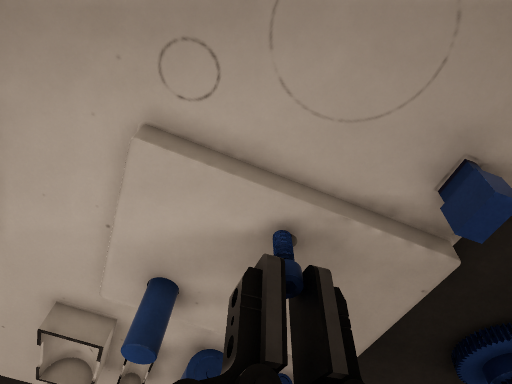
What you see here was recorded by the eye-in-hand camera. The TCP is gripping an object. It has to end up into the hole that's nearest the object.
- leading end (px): (281, 236)
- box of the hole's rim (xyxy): [277, 233, 297, 248]

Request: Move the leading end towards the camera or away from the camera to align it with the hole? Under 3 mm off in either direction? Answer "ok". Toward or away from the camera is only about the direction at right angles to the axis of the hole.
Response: away

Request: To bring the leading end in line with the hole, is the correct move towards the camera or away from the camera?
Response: away
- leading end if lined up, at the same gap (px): (287, 246)

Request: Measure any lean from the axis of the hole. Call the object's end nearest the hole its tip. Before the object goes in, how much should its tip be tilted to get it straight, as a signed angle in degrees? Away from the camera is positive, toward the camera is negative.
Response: -3°
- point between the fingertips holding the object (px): (287, 290)
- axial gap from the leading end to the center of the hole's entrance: 3.1 mm
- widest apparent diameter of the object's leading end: 19 px
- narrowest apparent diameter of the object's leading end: 15 px
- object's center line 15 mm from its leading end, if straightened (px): (281, 262)

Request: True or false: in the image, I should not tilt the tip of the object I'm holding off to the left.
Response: True
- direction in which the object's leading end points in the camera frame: [0.00, -0.53, 0.85]
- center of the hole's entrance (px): (287, 241)
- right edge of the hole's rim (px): (297, 241)
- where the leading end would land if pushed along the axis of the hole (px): (282, 231)
